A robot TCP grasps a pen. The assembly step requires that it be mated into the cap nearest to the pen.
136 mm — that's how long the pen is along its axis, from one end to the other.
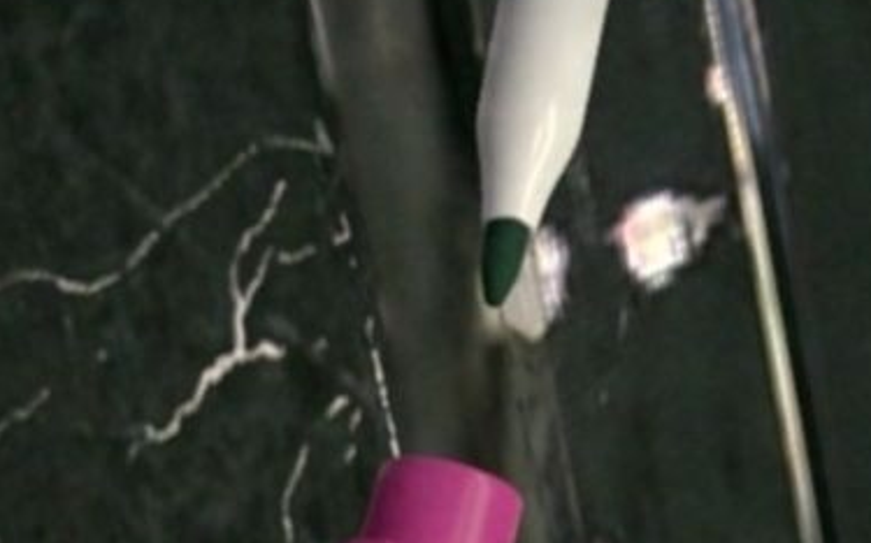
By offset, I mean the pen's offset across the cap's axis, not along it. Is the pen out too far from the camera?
No

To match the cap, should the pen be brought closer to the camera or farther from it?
Farther

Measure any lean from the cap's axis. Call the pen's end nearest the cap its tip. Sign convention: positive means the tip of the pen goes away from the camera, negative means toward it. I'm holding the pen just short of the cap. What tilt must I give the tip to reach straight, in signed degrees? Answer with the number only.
8

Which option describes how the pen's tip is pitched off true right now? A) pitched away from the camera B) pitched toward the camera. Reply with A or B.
B

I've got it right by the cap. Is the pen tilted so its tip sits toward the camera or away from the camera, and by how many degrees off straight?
Tip toward the camera, 8°

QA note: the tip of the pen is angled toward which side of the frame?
Right

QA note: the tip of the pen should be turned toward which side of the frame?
Left
